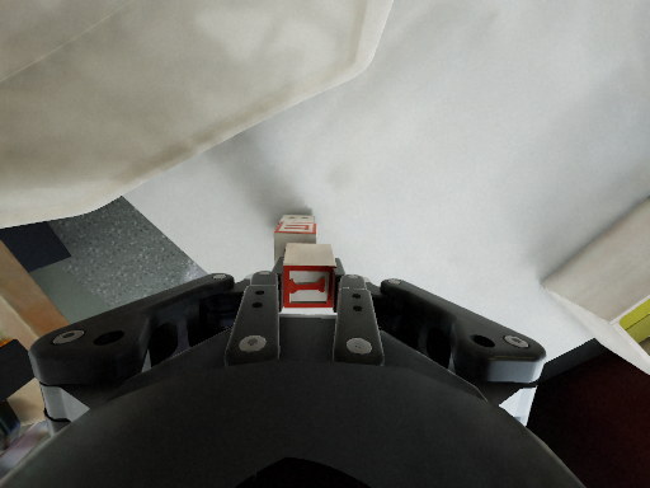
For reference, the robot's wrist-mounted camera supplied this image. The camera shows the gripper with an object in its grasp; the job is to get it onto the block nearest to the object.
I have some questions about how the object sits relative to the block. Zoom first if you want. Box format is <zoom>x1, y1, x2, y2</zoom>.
<zoom>240, 210, 370, 340</zoom>
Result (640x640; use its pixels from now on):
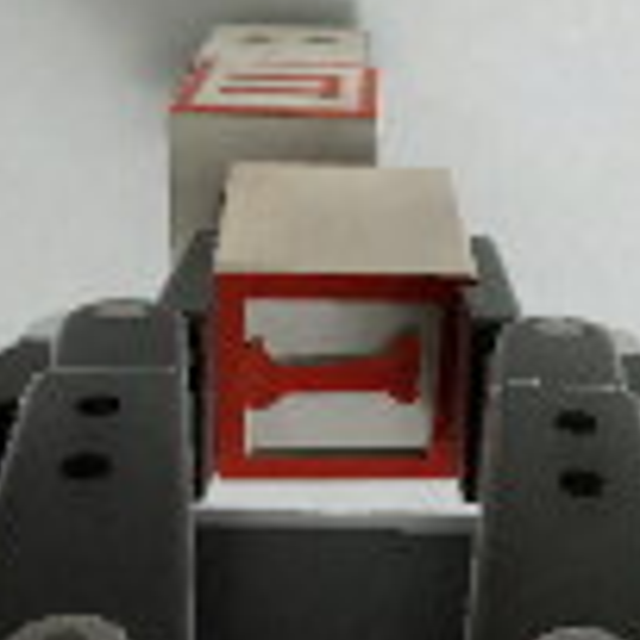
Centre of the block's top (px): (272, 211)
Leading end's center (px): (339, 258)
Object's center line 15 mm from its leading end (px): (340, 314)
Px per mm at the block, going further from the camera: 6.4
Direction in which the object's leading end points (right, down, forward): [-0.08, -0.42, 0.90]
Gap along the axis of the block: 5.1 mm
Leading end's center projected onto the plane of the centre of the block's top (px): (340, 244)
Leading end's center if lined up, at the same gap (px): (268, 224)

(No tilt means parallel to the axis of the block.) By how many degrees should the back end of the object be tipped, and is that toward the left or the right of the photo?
4°, toward the left.

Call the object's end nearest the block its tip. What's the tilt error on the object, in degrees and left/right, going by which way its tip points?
4° left

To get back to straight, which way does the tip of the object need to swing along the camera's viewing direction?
Away from the camera

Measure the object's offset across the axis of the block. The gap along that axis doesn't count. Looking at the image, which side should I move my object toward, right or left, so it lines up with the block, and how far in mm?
Left, 10.5 mm

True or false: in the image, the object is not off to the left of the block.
True

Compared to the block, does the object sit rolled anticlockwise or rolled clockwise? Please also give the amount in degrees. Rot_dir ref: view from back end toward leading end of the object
Clockwise, 1 deg

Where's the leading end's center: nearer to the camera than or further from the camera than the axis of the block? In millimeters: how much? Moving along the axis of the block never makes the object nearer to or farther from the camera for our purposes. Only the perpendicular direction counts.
Further, 3.3 mm

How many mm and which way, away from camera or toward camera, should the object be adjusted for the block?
3.3 mm toward the camera.
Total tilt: 6 deg
